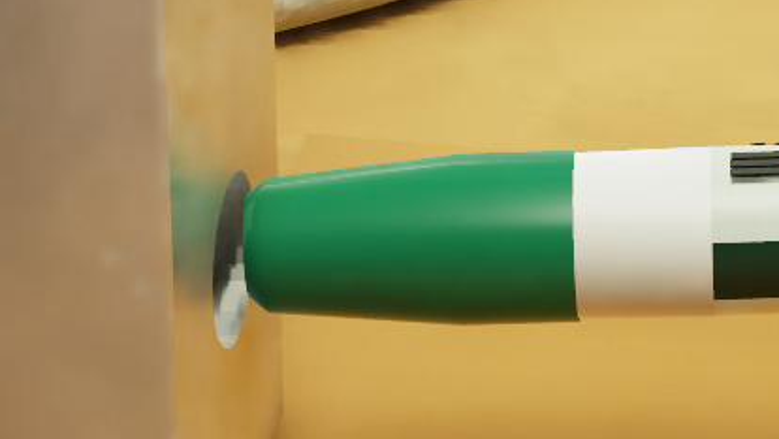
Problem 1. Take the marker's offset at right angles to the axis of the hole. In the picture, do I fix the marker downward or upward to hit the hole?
Fix it downward in the picture.
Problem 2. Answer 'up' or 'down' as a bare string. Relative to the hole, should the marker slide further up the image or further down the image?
down
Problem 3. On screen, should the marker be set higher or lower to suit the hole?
lower
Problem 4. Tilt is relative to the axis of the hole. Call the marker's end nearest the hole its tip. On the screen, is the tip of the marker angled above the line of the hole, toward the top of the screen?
No
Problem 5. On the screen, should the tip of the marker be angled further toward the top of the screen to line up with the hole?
Yes
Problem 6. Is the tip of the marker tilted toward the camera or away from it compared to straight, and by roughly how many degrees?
Toward the camera, 6°
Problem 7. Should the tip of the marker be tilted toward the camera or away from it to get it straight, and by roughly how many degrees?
Away from the camera, 6°
